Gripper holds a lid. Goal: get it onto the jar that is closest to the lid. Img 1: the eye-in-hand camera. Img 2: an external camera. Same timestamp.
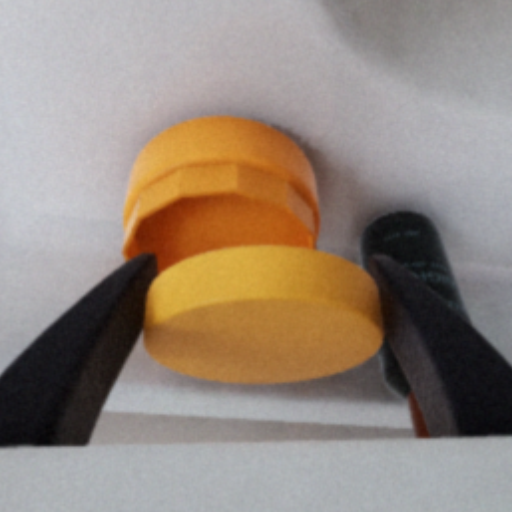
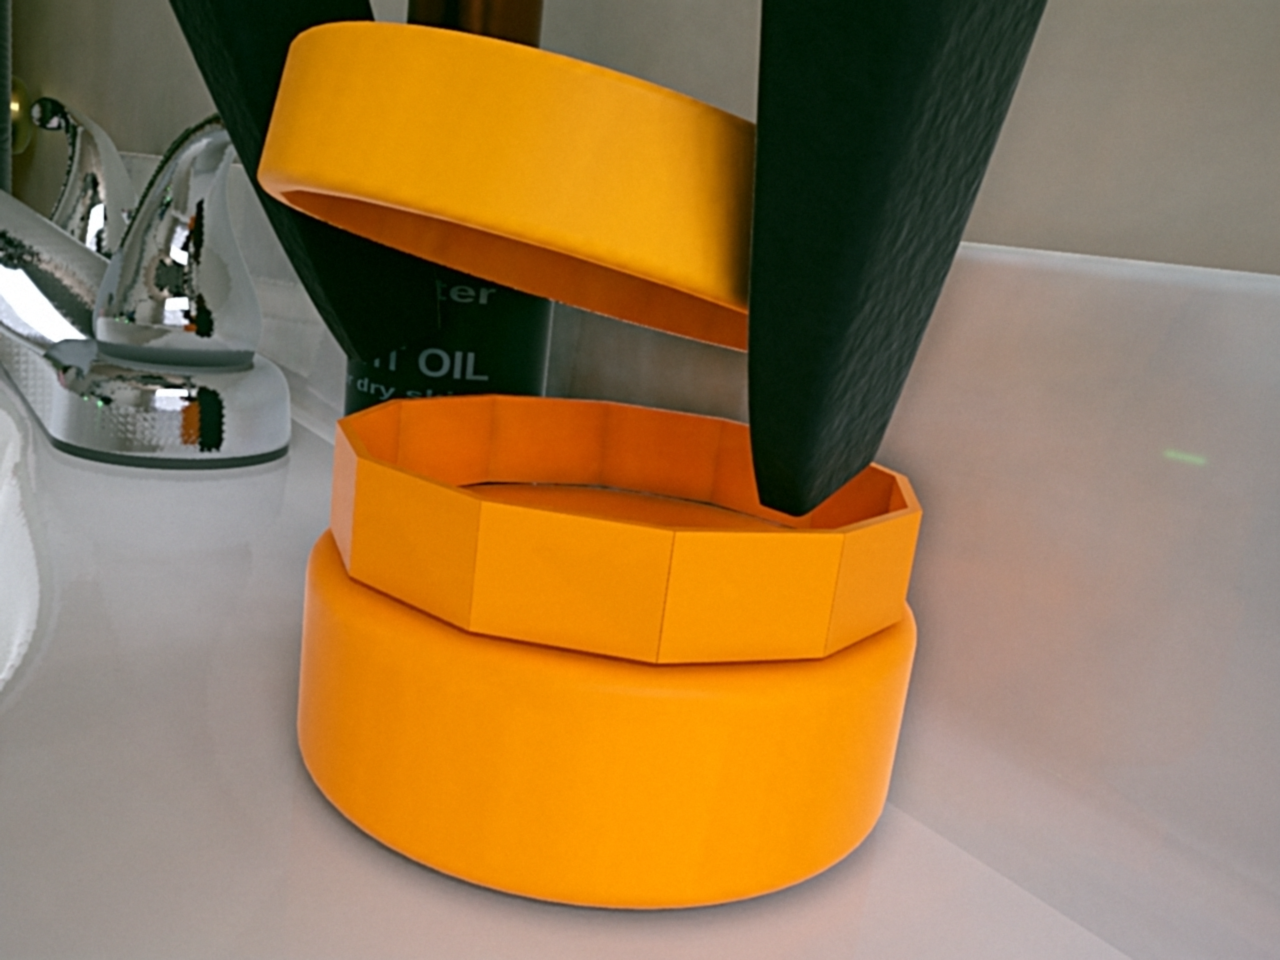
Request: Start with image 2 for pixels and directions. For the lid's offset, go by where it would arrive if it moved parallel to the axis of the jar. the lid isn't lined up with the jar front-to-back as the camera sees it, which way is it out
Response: back, away from the camera
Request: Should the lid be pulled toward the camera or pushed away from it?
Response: pulled
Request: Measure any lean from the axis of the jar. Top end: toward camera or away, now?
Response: away
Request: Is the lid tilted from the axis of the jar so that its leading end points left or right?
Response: left
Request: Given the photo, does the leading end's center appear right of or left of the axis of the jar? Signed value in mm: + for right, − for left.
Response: -10
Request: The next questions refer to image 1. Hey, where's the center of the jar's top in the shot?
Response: (222, 261)
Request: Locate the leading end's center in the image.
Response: (263, 300)
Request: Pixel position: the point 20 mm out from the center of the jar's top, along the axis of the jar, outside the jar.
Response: (220, 309)
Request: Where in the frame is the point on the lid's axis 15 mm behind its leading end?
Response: (264, 345)
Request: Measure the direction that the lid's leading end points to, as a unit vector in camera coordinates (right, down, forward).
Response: [-0.03, -0.84, 0.54]
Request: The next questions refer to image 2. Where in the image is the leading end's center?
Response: (568, 285)
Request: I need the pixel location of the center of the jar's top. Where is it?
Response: (632, 449)
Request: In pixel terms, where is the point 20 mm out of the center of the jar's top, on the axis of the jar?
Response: (654, 275)
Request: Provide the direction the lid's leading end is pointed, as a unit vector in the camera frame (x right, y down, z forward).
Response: [-0.28, 0.96, 0.07]
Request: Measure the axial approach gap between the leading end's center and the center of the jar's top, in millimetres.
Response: 17 mm
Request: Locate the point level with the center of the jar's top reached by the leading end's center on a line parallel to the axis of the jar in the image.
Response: (552, 423)
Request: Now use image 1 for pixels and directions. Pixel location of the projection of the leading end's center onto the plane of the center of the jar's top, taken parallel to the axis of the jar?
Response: (262, 260)
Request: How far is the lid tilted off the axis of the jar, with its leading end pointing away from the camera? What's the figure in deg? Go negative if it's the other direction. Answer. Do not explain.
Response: -12.2
